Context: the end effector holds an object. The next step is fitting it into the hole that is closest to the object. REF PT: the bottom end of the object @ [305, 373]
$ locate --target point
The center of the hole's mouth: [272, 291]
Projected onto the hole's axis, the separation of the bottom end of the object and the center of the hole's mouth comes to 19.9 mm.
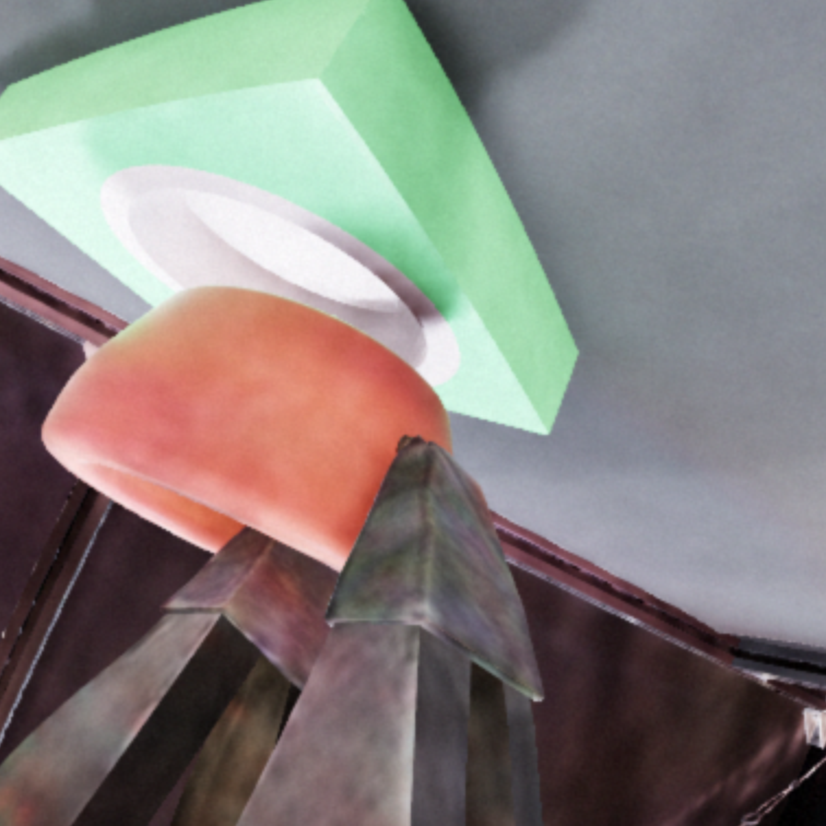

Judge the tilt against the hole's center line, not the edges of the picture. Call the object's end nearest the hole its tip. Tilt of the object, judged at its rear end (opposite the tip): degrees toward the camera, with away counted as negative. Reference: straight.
6.5°

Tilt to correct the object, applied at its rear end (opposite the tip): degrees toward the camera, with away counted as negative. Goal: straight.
-6.5°

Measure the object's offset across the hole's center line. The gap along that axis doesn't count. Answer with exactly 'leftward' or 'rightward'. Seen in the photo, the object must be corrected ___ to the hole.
leftward

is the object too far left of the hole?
no

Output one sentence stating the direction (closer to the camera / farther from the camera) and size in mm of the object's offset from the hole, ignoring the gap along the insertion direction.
The object is 26.6 mm closer to the camera.

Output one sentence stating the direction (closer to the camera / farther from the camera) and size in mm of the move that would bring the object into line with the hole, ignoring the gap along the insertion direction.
Move it 26.6 mm farther from the camera.

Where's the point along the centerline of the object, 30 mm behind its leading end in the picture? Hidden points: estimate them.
[232, 529]

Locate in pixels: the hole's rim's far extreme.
[257, 333]

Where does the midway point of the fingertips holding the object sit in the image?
[384, 456]

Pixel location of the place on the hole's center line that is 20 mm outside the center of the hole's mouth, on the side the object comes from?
[230, 371]

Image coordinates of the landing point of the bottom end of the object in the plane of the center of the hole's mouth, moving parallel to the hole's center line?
[352, 278]

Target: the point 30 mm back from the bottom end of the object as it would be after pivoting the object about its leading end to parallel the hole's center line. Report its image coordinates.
[228, 529]
